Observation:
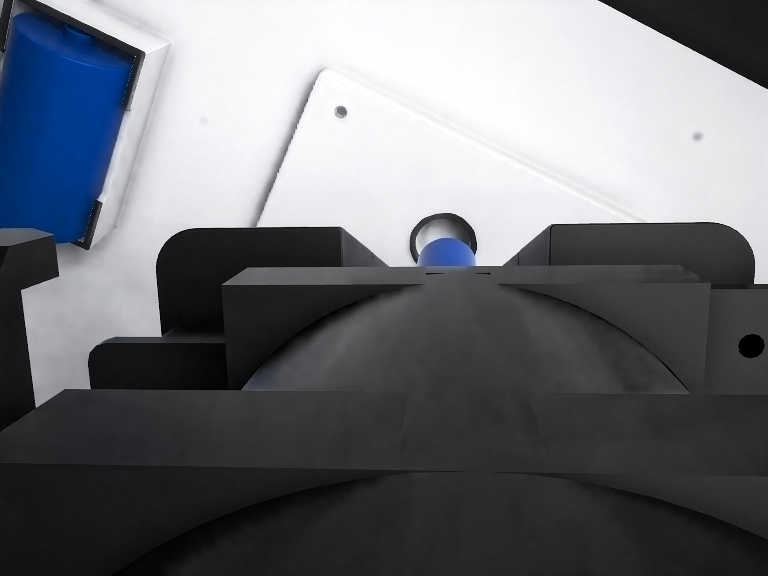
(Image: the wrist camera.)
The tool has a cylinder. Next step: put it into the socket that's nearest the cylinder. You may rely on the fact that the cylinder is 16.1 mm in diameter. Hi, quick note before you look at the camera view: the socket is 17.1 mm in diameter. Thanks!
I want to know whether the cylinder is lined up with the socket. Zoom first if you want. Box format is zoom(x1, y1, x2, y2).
zoom(350, 160, 510, 320)
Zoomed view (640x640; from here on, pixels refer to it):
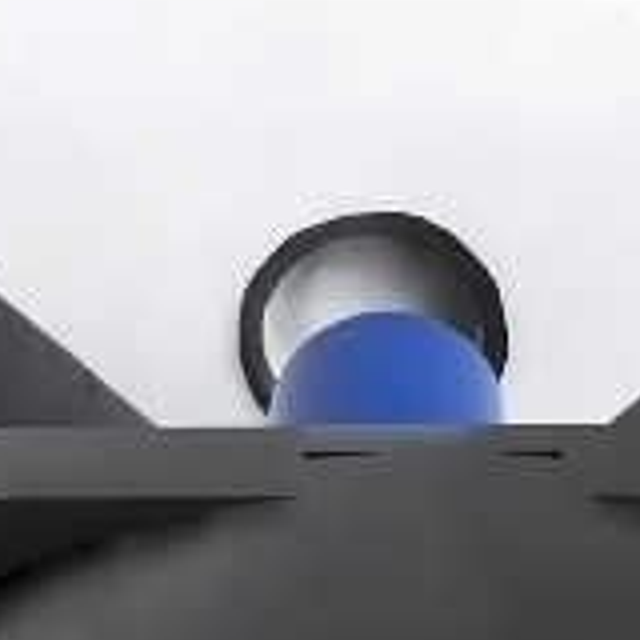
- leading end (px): (386, 416)
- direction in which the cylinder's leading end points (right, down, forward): [0.08, -0.45, 0.89]
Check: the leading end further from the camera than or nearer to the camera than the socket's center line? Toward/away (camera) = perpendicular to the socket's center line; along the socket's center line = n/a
nearer
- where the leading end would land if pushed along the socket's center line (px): (394, 274)
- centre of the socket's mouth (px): (371, 338)
